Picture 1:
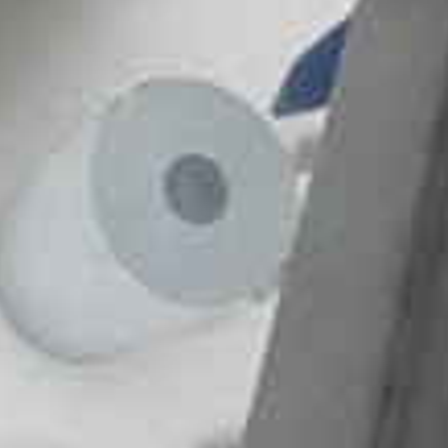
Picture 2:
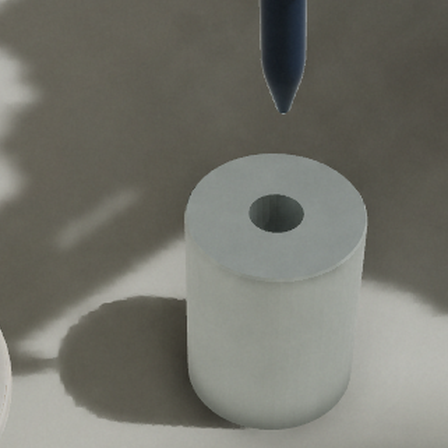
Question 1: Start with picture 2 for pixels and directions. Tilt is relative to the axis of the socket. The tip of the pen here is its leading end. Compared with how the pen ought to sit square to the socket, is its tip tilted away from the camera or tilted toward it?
Away from the camera
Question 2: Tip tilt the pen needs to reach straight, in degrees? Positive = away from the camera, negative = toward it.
-3.5°
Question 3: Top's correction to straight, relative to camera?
3.5° away from the camera.
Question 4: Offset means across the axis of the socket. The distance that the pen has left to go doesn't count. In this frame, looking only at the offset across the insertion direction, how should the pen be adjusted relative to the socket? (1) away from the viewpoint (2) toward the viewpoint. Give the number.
1
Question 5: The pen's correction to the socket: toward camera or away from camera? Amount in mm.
Away from camera, 3 mm.
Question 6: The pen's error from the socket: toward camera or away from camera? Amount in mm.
Toward camera, 3 mm.
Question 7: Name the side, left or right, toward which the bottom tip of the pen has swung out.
right
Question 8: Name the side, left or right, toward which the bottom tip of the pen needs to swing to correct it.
left
